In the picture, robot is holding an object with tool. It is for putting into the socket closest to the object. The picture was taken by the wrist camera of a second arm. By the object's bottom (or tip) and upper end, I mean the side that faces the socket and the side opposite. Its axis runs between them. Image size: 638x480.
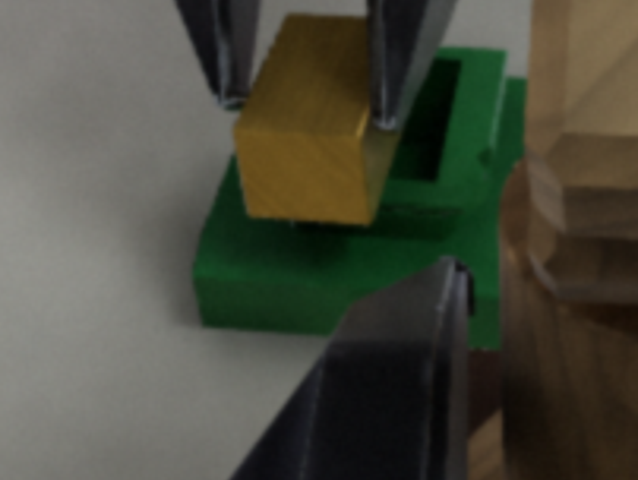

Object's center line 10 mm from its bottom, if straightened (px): [326, 97]
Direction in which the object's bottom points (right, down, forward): [0.04, 0.76, 0.65]
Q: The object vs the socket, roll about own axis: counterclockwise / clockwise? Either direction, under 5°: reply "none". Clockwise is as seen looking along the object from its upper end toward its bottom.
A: none
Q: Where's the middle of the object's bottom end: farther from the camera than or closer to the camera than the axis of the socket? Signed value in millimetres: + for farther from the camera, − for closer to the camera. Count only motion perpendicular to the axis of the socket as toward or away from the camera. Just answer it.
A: -11.1
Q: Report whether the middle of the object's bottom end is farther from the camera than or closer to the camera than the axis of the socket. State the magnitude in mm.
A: Closer, 11.1 mm
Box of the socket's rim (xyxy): [303, 52, 463, 183]
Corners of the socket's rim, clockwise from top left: [342, 52], [463, 59], [437, 183], [303, 174]
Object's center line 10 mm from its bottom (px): [324, 96]
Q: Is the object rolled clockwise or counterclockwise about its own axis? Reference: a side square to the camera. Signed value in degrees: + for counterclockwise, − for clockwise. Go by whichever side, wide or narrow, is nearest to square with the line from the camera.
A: -18
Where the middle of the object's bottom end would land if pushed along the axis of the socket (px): [334, 170]
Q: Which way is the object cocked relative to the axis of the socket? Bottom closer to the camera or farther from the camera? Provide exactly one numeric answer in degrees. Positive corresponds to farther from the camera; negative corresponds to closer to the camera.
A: -1
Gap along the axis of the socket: 1.9 mm
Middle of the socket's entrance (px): [387, 113]
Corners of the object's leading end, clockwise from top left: [298, 97], [412, 104], [372, 229], [246, 220]
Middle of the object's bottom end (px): [333, 159]
